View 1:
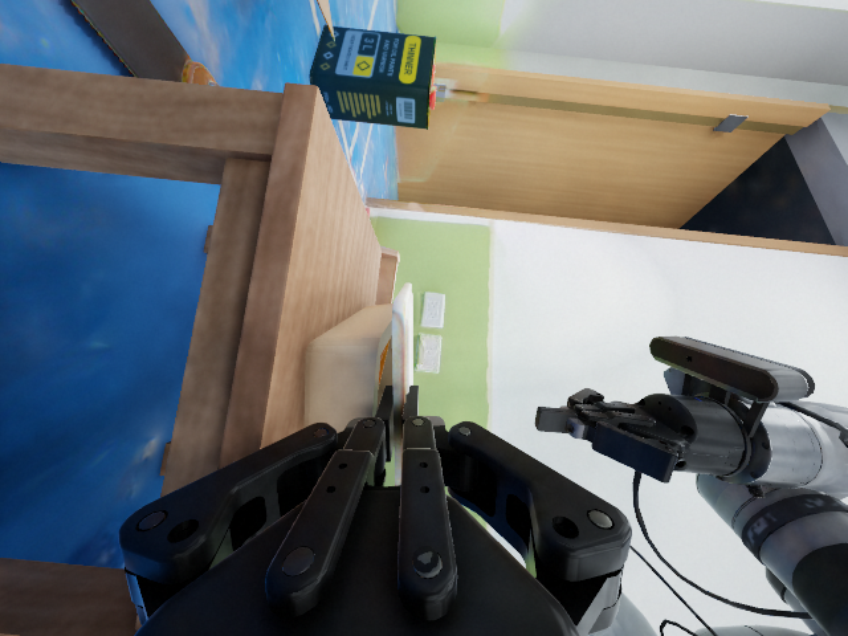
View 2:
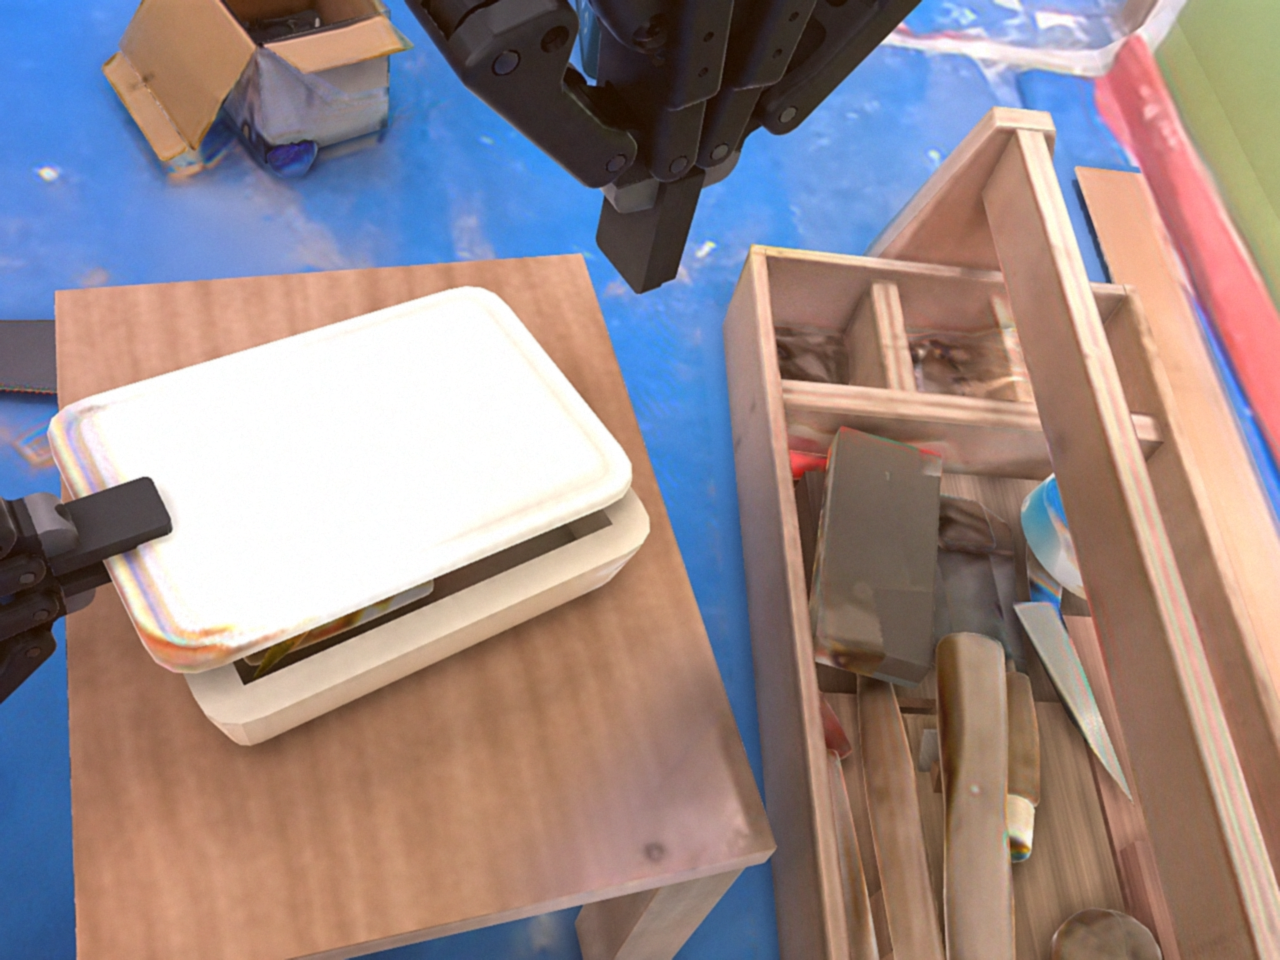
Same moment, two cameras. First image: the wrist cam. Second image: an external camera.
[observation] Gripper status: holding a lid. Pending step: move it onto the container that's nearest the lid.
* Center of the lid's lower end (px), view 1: (402, 362)
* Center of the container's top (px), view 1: (390, 378)
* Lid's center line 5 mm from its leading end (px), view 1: (408, 362)
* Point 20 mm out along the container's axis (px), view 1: (414, 381)
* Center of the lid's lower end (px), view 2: (350, 457)
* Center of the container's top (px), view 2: (384, 502)
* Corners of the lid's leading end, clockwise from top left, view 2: (36, 422), (486, 287), (647, 489), (164, 689)
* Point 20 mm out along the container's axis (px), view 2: (385, 470)
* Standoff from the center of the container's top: 8.9 mm
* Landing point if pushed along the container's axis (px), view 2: (350, 471)
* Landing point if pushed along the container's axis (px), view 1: (391, 361)

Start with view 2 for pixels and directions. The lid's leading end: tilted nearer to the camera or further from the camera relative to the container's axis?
Nearer

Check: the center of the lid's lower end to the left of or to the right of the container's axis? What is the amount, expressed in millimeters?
Left, 12.0 mm

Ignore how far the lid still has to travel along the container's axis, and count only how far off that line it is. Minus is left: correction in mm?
12.0 mm

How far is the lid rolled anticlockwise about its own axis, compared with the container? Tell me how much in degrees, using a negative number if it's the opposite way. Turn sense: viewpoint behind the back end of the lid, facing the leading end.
1

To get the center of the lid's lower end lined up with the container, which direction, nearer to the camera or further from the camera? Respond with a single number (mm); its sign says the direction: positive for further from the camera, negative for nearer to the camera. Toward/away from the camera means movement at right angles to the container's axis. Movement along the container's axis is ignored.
-13.3

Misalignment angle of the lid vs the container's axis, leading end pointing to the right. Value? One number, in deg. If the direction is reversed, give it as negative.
0

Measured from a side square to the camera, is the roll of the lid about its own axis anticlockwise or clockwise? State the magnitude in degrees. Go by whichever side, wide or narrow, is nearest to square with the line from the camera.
Anticlockwise, 24°
